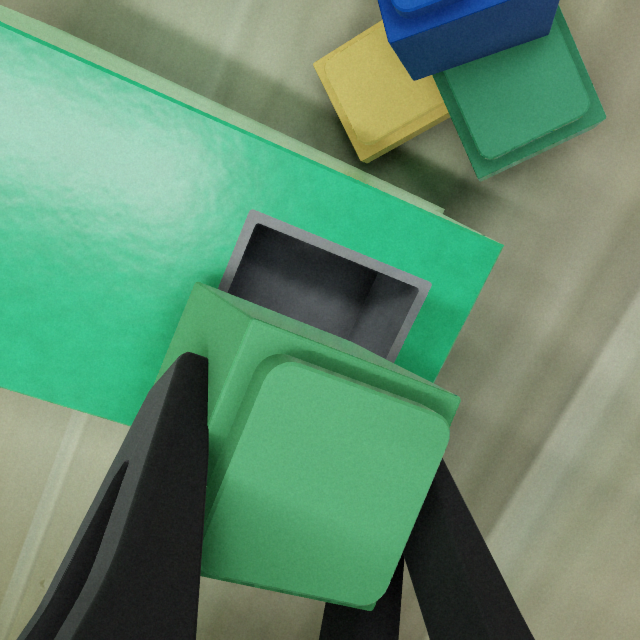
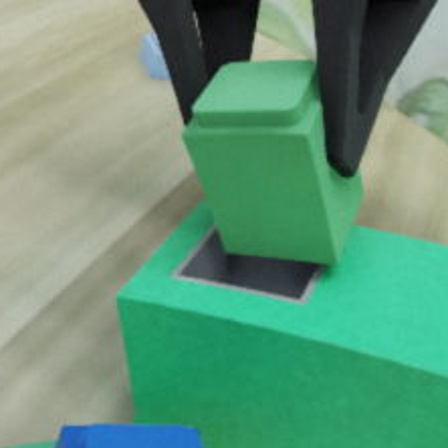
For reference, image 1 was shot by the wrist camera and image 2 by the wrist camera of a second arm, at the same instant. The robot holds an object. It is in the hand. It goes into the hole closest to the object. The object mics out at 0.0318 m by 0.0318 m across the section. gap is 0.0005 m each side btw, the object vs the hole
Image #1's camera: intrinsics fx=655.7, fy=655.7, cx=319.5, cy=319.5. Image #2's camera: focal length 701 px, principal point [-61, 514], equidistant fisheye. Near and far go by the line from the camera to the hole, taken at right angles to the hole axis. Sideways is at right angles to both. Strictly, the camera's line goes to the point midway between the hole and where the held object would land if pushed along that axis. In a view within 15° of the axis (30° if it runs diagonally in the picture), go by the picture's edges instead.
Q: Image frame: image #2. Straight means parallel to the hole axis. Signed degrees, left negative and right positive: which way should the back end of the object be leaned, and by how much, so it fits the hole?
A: +11°
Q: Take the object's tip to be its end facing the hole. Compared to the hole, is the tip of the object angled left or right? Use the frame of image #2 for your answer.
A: Right.
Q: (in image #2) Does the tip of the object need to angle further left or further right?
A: Further left
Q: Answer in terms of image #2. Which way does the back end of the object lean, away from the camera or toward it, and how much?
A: Toward the camera, 9 degrees.
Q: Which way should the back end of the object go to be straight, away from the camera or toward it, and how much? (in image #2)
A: Away from the camera, 9 degrees.
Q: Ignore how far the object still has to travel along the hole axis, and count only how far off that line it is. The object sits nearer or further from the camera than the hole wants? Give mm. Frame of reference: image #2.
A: Further, 10 mm.
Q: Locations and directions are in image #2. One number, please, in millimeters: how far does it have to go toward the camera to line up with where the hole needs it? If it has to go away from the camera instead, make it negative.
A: +10 mm
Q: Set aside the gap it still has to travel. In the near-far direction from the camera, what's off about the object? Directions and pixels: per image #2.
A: It's too far from the camera.
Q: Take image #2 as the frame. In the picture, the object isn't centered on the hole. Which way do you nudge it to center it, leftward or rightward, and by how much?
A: Leftward, 11 mm
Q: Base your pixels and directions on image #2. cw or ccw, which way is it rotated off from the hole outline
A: cw
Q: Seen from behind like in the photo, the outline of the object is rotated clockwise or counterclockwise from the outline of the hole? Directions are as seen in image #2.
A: clockwise
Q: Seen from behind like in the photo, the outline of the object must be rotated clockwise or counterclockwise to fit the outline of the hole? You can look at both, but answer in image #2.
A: counterclockwise
